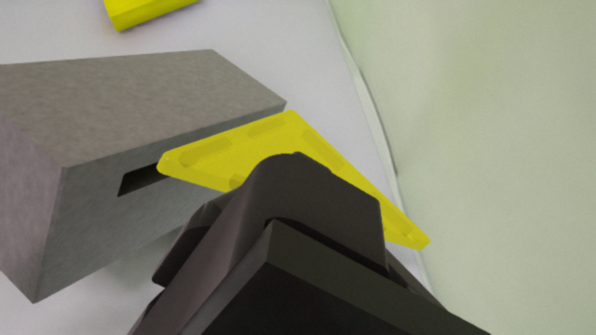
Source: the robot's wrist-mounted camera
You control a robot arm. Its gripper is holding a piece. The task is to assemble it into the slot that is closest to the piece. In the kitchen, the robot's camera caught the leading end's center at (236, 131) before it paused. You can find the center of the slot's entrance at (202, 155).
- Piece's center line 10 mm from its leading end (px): (257, 152)
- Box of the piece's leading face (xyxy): [152, 107, 292, 166]
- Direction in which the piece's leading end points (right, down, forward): [-0.71, -0.69, 0.16]
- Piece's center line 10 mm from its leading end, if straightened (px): (259, 149)
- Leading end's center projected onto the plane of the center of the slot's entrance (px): (206, 109)
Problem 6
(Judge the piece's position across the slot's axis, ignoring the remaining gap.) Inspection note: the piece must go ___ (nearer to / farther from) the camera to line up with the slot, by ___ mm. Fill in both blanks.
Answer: Farther from, 18.8 mm
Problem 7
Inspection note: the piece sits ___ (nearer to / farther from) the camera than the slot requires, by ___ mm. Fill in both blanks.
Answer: Nearer to, 18.8 mm
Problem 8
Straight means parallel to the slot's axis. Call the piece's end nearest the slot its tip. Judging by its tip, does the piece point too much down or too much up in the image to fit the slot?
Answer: up
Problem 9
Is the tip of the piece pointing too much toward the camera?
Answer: Yes
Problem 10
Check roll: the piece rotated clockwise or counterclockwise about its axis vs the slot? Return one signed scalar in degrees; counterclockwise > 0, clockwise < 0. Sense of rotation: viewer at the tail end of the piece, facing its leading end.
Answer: -1
